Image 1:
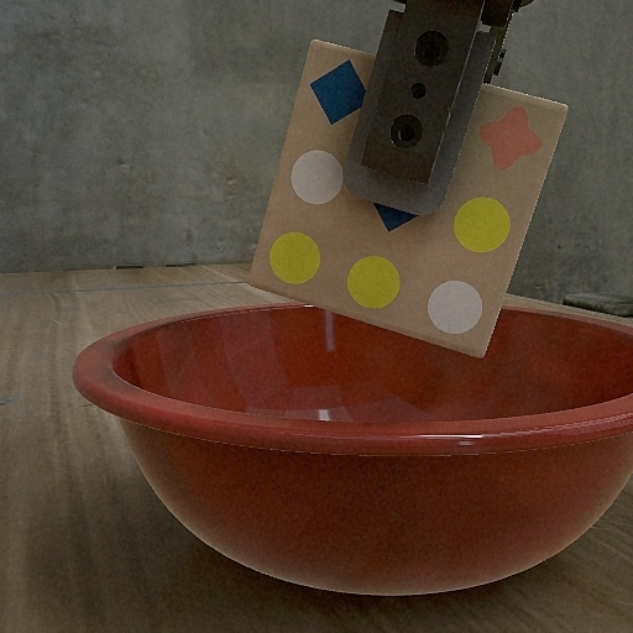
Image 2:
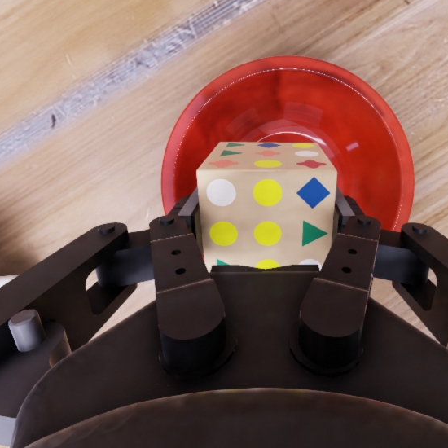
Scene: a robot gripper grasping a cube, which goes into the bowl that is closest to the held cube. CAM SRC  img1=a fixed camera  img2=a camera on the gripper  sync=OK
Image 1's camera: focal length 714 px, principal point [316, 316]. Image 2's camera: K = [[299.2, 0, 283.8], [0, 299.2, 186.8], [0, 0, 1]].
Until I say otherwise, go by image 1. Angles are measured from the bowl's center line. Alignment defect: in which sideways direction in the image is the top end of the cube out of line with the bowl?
Right
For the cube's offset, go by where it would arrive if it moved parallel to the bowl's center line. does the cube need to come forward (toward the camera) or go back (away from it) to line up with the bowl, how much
back, 13 mm
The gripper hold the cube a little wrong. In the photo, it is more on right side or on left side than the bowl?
Left side
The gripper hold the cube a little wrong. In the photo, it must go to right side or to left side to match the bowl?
Right side
